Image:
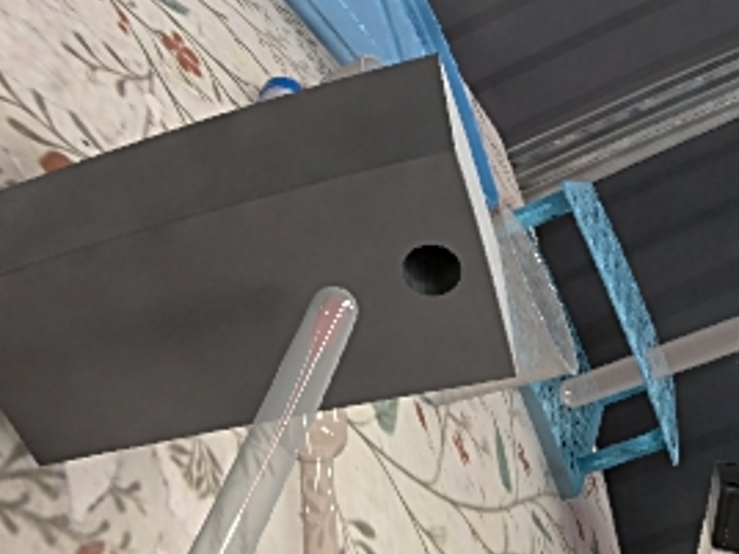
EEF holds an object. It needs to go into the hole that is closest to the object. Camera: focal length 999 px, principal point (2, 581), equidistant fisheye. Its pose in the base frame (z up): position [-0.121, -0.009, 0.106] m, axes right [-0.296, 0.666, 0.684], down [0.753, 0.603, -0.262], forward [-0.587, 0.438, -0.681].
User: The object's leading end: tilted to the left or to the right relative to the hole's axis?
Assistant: right

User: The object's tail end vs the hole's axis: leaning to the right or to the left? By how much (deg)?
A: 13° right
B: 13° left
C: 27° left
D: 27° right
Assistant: B

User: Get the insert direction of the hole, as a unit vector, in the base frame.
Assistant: [-1.00, 0.00, 0.00]

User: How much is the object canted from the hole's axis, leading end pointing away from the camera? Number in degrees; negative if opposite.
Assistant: -6

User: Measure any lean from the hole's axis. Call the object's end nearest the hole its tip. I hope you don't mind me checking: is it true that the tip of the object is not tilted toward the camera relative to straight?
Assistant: No

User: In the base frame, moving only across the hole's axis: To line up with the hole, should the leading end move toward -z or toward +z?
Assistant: +z

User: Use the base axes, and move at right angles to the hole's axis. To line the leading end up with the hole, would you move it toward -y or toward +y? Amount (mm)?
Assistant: +y, 4 mm

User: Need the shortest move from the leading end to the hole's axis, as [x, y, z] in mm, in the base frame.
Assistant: [0.0, 3.7, 9.8]

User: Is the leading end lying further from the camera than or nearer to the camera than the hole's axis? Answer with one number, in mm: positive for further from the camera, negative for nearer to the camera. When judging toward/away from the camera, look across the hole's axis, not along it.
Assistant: 2

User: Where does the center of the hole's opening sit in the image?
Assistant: (431, 270)

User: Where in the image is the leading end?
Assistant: (340, 296)

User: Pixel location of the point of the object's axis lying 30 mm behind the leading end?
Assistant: (249, 493)

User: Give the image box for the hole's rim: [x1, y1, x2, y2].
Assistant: [401, 244, 461, 296]

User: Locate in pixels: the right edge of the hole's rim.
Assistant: (461, 272)

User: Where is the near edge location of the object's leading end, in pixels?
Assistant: (339, 279)

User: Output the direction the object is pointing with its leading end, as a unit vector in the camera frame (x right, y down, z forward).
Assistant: [0.48, -0.78, 0.41]

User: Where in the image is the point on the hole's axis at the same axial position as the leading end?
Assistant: (432, 286)

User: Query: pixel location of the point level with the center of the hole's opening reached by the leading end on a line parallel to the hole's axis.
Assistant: (341, 280)

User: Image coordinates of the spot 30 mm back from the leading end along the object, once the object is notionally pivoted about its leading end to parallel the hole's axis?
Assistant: (321, 481)
